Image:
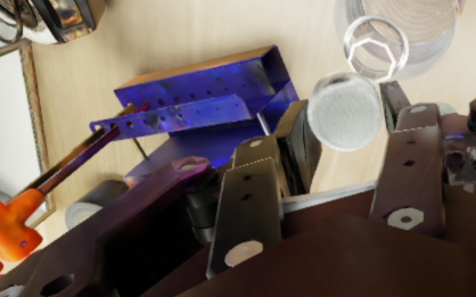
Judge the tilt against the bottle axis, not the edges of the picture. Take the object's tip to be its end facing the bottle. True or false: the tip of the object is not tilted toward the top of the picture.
True

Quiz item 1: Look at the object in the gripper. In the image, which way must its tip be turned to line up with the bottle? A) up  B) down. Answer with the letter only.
A

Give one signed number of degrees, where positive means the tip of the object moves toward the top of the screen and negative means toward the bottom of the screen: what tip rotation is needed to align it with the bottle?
12

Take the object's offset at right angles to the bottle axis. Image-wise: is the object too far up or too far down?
Too far down

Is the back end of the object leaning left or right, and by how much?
Right, 16°

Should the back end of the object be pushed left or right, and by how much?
Left, 16°
